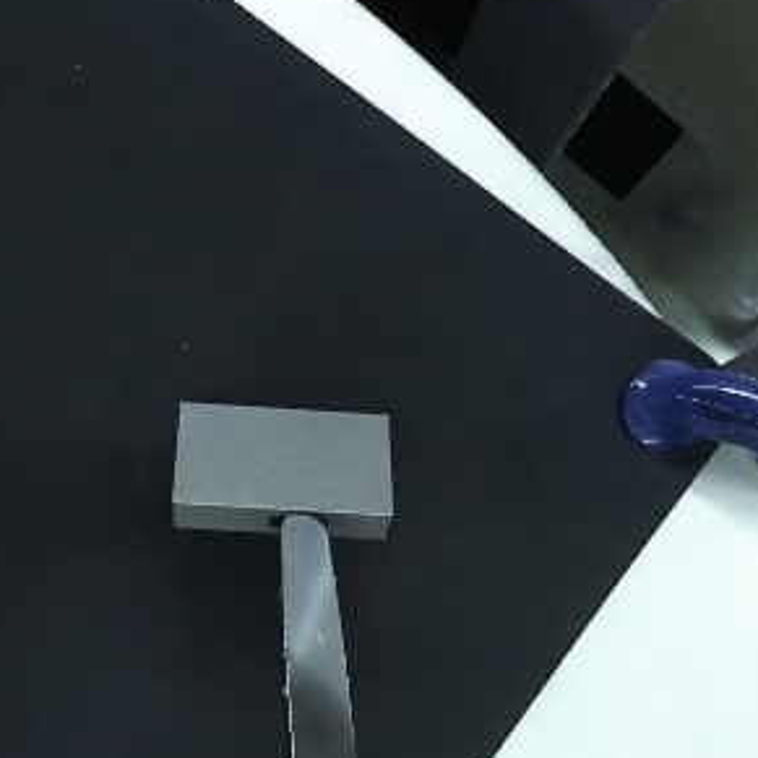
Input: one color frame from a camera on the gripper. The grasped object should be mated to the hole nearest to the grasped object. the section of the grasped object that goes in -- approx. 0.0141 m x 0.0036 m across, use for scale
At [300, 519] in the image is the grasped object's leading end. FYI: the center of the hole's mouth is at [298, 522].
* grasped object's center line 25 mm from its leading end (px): [308, 603]
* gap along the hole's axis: 2.1 mm
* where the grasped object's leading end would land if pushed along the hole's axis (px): [300, 512]
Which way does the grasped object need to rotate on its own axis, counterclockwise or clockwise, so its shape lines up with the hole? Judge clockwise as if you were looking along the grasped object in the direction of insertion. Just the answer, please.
counterclockwise
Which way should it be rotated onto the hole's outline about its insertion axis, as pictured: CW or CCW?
CCW
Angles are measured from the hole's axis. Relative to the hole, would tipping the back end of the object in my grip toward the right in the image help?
No
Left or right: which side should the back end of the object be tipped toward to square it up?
Left
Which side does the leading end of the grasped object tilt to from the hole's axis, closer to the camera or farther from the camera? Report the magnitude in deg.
1° farther
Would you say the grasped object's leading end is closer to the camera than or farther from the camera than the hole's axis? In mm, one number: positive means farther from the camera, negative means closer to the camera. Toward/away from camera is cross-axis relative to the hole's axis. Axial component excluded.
-4.4
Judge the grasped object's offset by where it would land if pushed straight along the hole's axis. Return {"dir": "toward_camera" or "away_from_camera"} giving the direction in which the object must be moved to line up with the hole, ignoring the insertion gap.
{"dir": "away_from_camera"}
